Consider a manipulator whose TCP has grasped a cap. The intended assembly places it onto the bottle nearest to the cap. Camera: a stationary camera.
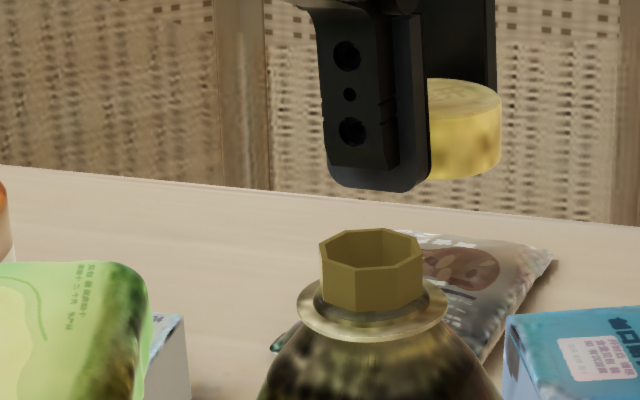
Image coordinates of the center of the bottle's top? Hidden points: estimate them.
(369, 248)
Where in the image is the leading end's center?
(434, 157)
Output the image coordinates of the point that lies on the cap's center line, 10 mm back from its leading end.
(435, 115)
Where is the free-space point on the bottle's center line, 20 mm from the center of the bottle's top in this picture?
(368, 168)
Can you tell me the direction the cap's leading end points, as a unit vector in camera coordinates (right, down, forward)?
[0.00, 0.93, 0.37]
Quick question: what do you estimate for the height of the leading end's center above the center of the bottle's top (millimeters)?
22.8 mm
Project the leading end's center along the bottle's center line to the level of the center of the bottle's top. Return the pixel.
(434, 250)
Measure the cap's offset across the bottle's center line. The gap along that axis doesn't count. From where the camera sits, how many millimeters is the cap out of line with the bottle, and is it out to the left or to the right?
14.8 mm, to the right
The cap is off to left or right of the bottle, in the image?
Right
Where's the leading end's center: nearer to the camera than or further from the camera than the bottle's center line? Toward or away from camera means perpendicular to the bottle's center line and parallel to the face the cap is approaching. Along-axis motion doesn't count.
nearer
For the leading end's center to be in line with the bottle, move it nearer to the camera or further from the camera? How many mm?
further, 1.3 mm
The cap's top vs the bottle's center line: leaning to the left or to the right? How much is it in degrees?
right, 2°
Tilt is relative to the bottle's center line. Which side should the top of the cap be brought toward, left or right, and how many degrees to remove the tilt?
Left, 2°
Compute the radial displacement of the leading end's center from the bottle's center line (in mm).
14.9 mm
